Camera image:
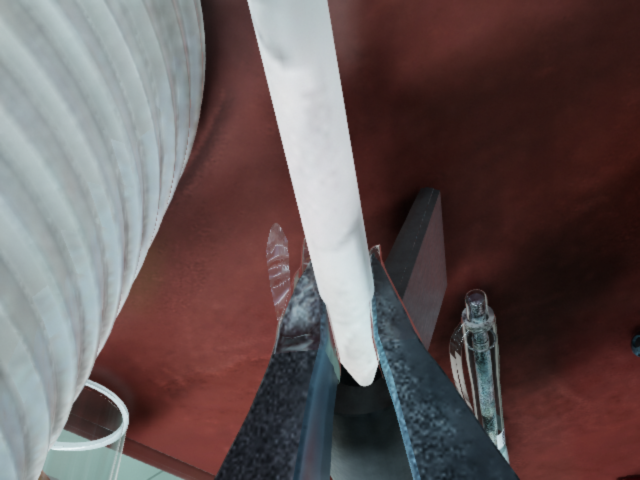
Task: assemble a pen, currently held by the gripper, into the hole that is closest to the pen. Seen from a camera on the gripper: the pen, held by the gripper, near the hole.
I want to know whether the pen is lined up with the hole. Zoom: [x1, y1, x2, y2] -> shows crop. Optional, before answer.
[250, 230, 500, 480]
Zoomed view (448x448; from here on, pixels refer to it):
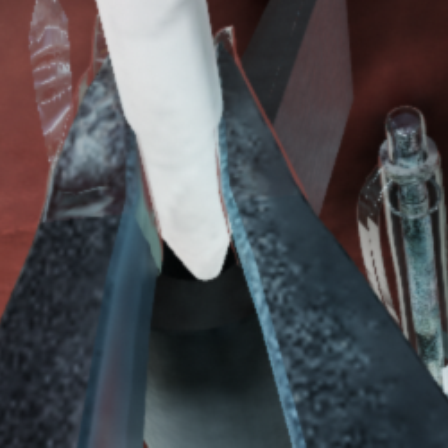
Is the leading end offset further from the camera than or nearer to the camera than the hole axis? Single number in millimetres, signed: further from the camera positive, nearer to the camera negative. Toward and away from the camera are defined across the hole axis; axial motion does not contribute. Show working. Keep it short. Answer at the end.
Leading end at (206, 267), hole at (195, 235)
Gap along the axis ≈ 2.4 mm
Pushed straight in, it lands at (208, 279)
Its miss has a component of 45.9 px nearer to the camera
Scale that way ≈ 7.08 px/mm
Offset = 45.9 / 7.08 = 6.5 mm
Answer: -6.5
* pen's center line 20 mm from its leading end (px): (183, 156)
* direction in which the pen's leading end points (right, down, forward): [0.16, 0.70, 0.70]
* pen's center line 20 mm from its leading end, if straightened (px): (181, 155)
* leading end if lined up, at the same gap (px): (192, 222)
